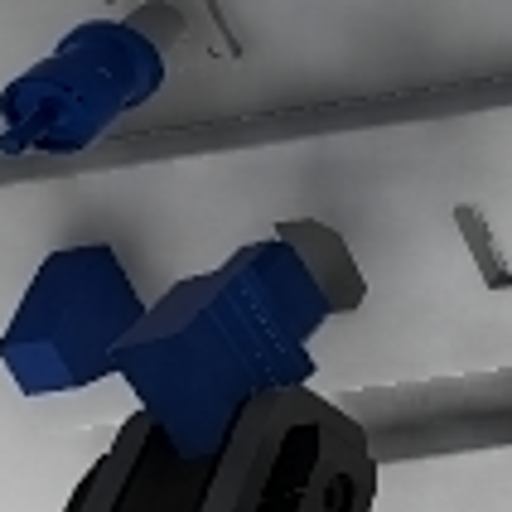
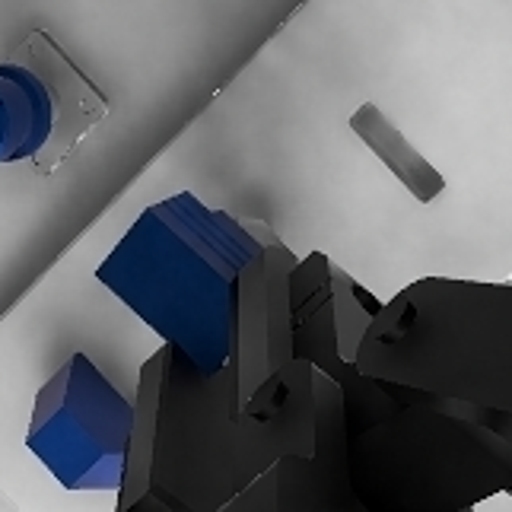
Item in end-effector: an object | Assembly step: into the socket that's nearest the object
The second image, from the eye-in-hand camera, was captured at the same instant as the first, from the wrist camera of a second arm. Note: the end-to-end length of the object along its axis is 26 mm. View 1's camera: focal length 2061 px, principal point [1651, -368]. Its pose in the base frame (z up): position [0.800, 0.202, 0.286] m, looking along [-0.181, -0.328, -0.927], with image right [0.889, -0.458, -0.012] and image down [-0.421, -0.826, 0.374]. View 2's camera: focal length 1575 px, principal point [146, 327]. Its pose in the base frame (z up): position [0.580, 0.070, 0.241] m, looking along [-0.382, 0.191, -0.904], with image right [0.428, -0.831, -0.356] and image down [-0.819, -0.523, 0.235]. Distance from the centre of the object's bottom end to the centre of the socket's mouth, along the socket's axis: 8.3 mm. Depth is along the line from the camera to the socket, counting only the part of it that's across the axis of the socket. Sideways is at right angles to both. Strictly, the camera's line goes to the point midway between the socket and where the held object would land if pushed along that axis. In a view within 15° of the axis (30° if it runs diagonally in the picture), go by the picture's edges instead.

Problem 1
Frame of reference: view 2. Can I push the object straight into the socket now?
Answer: Not yet. Move the object 1.8 mm to the right and 3.2 mm toward the bottom of the picture. Then push it straight in.
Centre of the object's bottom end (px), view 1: [289, 281]
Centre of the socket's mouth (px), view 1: [324, 266]
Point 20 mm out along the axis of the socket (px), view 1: [245, 351]
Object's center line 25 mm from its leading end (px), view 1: [184, 393]
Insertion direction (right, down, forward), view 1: [0.01, -0.37, 0.93]
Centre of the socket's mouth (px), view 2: [264, 268]
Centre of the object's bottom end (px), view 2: [236, 258]
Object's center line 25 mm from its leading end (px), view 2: [179, 292]
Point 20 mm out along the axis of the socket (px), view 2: [223, 297]
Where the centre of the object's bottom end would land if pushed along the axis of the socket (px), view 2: [253, 247]
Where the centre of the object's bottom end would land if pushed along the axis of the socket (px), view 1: [321, 247]
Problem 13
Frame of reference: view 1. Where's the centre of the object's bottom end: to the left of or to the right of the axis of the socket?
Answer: Left
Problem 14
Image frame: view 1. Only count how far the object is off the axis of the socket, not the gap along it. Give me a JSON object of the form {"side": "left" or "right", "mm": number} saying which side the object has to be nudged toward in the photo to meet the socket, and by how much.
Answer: {"side": "right", "mm": 2.3}
